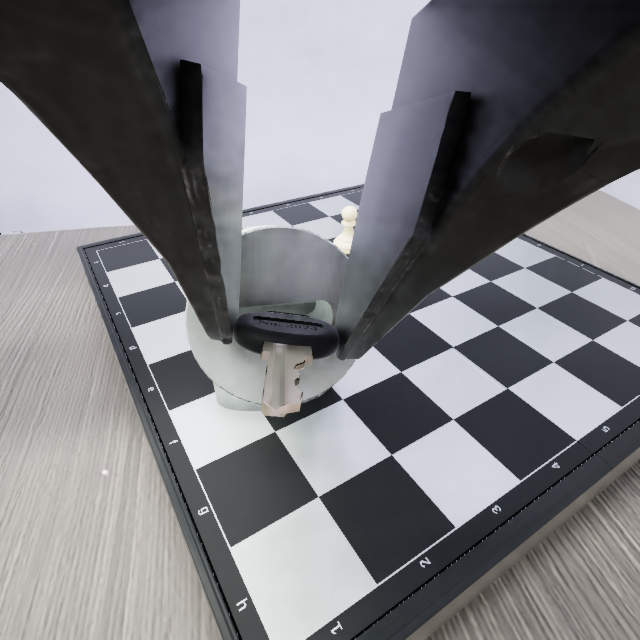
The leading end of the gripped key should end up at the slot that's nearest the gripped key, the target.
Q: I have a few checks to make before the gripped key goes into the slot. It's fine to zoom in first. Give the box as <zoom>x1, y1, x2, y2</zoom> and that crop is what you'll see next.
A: <zoom>180, 260, 430, 510</zoom>
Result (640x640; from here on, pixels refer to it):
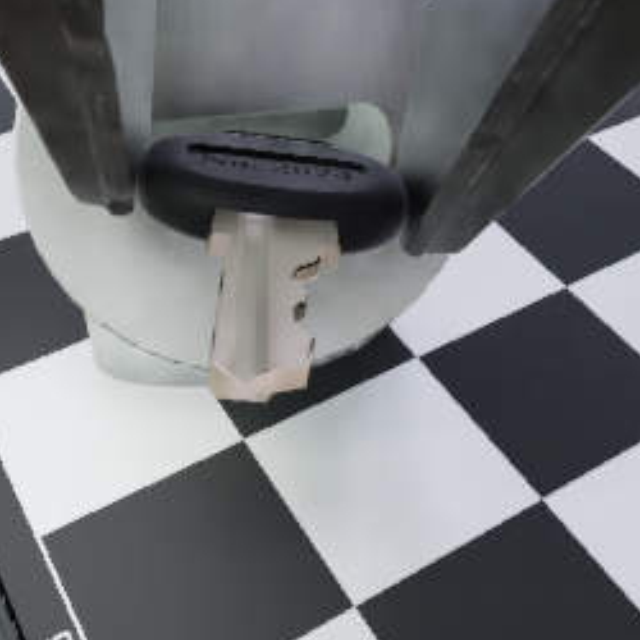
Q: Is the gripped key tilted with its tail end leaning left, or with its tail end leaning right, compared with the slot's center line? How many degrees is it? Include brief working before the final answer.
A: Leading end at (274, 159)
50 mm back along its center line: (271, 308)
If it were straight, that would be at (364, 314)
The difference has a component of 92.1 px left
At about 14.3 px/mm, that's 92.1 / 14.3 = 6.4 mm
Its tail end leans asin(6.4 / 50) = 7° that way, so its leading end points right
=> 7° left
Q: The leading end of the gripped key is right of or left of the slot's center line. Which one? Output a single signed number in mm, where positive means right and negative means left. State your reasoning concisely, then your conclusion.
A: Leading end at (274, 159), slot at (258, 153)
Gap along the axis ≈ 1.7 mm
Pushed straight in, it lands at (272, 156)
Its miss has a component of 13.6 px right
Scale that way ≈ 8.75 px/mm
Offset = 13.6 / 8.75 = 1.6 mm
=> +1.6
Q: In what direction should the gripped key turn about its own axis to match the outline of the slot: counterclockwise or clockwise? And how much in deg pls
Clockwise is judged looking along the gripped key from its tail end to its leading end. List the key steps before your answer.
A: Across its leading end, its midline runs from (199, 150) to (347, 168)
Matched to the slot, that would run from (199, 165) to (348, 153)
So it's rolled about 11° clockwise
=> 11° counterclockwise
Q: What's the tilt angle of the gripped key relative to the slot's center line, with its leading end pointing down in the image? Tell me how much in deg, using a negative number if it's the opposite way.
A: +1
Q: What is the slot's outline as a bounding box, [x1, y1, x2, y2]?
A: [120, 102, 390, 206]
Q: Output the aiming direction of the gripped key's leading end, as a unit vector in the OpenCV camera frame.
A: [-0.07, -0.20, 0.98]
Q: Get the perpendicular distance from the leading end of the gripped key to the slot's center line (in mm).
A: 1.6
